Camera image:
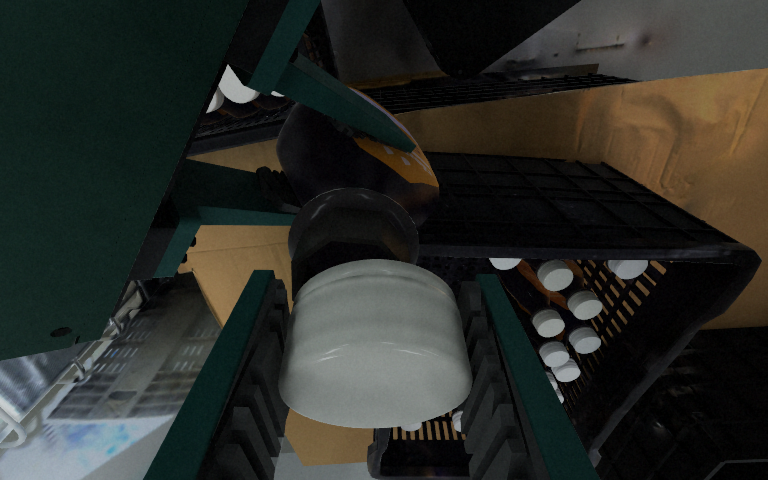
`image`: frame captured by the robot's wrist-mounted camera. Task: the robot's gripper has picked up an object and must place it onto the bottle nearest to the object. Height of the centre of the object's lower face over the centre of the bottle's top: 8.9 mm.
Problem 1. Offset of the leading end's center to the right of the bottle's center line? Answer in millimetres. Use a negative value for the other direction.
6.2

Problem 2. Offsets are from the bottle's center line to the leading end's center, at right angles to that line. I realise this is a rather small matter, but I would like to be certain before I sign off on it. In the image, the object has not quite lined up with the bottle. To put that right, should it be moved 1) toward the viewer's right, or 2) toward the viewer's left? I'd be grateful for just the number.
2

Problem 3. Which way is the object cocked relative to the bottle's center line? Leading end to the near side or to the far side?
near side

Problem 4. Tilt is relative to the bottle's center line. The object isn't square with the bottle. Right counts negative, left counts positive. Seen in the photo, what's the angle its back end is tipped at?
-1.8°
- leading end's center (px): (375, 313)
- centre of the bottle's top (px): (351, 287)
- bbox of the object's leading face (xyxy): [293, 257, 456, 353]
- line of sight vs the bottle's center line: 40.2°
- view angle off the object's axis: 55.3°
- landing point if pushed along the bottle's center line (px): (375, 288)
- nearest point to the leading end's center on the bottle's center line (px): (348, 312)
